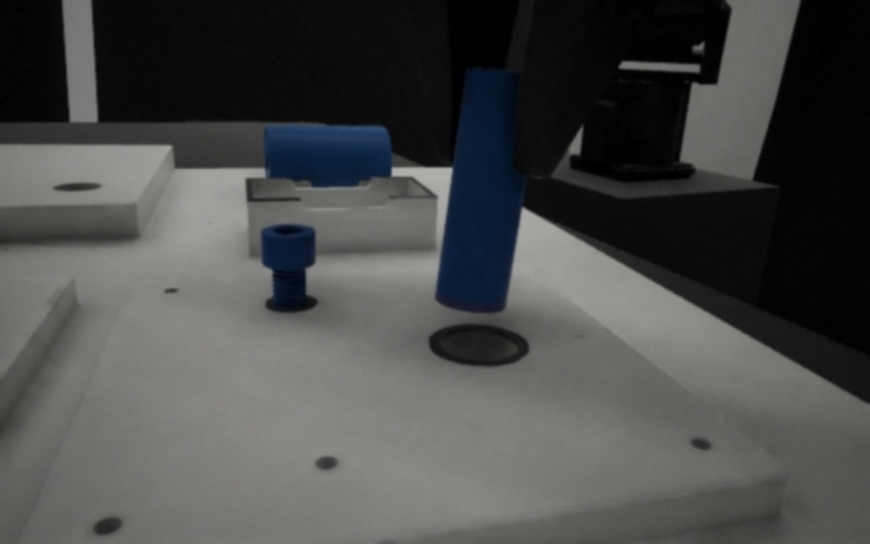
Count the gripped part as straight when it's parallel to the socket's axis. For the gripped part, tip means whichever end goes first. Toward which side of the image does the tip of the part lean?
Left

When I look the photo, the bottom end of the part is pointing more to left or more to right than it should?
left

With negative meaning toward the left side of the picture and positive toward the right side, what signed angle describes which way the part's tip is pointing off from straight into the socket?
-5°

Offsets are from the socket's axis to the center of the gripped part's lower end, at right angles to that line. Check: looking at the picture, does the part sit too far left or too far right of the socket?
Too far left

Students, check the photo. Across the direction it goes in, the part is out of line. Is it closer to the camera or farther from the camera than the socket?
Farther

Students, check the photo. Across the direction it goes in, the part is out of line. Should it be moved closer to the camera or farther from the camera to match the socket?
Closer

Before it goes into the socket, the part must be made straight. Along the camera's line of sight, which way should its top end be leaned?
Toward the camera

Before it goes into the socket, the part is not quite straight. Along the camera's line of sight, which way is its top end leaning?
Away from the camera

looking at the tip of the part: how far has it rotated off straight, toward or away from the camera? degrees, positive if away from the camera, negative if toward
-8°
